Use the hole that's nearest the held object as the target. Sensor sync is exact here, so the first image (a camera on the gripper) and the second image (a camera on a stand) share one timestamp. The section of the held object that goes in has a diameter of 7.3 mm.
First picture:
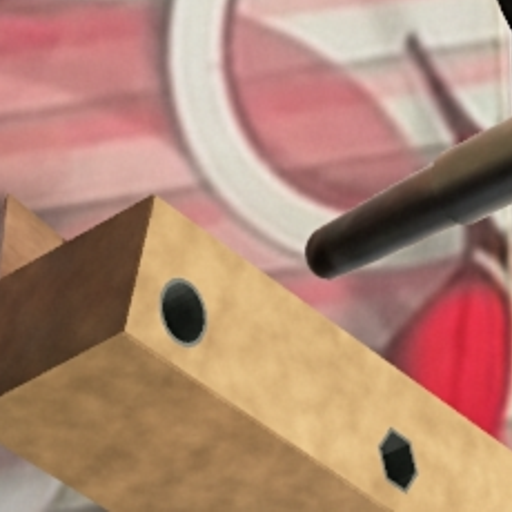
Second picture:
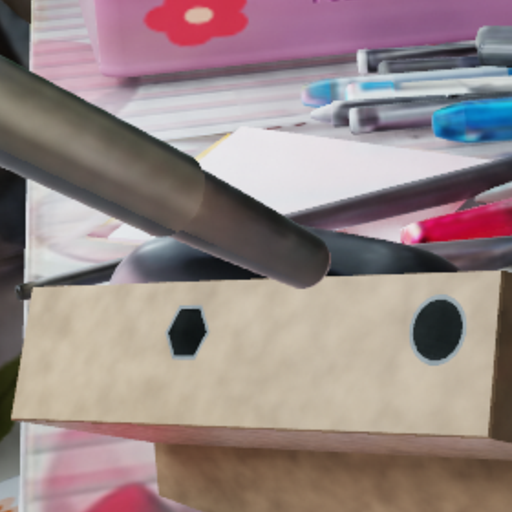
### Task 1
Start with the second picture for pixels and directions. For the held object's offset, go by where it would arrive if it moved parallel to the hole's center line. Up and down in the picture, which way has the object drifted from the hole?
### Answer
Up

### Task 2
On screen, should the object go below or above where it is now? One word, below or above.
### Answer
below

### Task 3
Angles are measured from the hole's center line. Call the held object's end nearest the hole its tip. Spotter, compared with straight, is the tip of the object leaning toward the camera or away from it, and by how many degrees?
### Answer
Away from the camera, 3°

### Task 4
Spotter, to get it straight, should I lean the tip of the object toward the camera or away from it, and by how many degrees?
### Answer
Toward the camera, 3°

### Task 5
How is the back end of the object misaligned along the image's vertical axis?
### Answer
Tilted up
